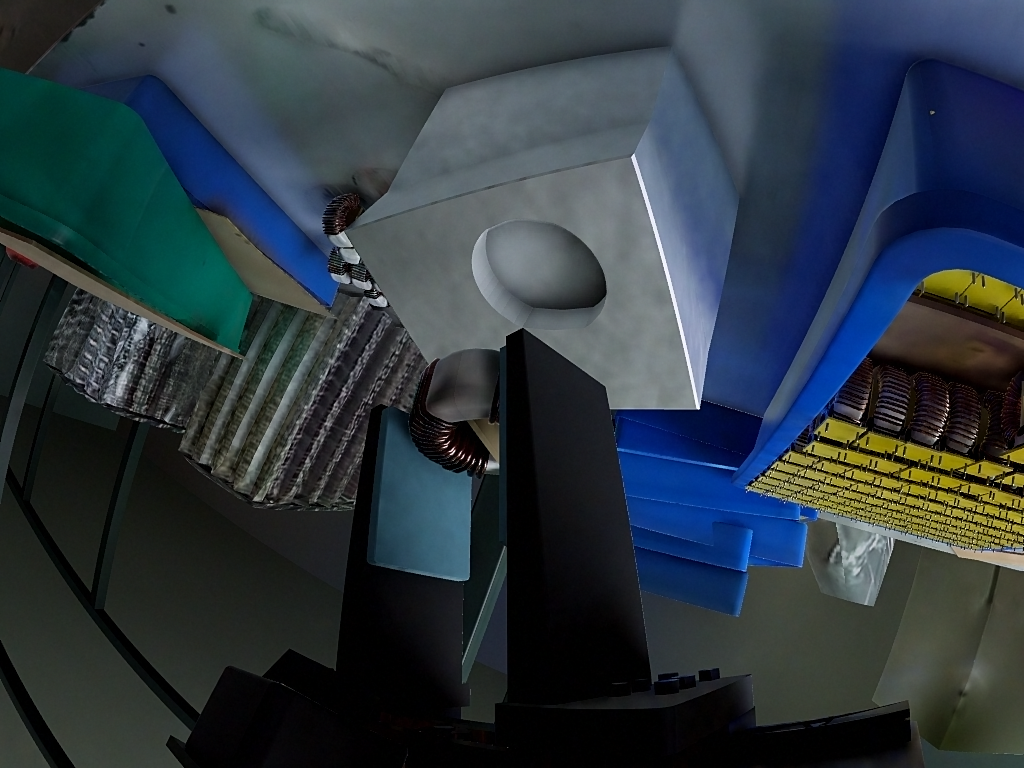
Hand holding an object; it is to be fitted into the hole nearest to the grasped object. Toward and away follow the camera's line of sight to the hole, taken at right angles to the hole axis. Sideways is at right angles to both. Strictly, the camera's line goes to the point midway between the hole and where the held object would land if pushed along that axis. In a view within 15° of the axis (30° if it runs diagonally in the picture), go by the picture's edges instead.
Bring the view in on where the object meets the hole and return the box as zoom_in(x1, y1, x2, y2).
zoom_in(330, 140, 680, 490)
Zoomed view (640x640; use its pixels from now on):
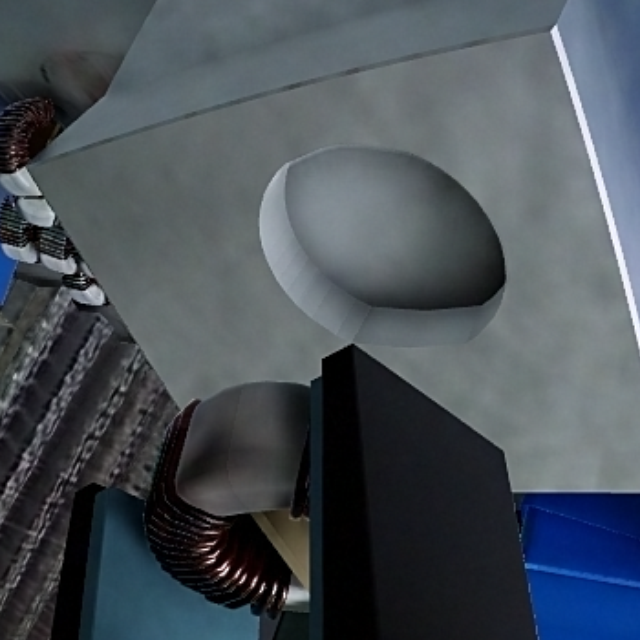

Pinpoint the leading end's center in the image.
[300, 455]

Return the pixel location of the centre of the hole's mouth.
[378, 256]

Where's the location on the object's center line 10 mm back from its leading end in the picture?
[291, 517]

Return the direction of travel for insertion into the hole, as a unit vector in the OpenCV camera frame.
[0.36, -0.71, 0.60]

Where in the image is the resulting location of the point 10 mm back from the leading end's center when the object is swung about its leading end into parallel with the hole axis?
[270, 511]

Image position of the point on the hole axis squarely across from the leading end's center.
[280, 427]

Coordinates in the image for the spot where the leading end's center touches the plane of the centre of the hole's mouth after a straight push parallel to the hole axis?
[393, 282]

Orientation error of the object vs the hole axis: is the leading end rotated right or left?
Left

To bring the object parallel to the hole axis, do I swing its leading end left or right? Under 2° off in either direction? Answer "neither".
Right

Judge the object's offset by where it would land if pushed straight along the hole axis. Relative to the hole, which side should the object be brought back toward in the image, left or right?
Left

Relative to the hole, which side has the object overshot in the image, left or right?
Right

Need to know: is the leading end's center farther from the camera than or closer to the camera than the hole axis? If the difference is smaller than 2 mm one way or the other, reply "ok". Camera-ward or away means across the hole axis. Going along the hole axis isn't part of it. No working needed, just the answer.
Farther
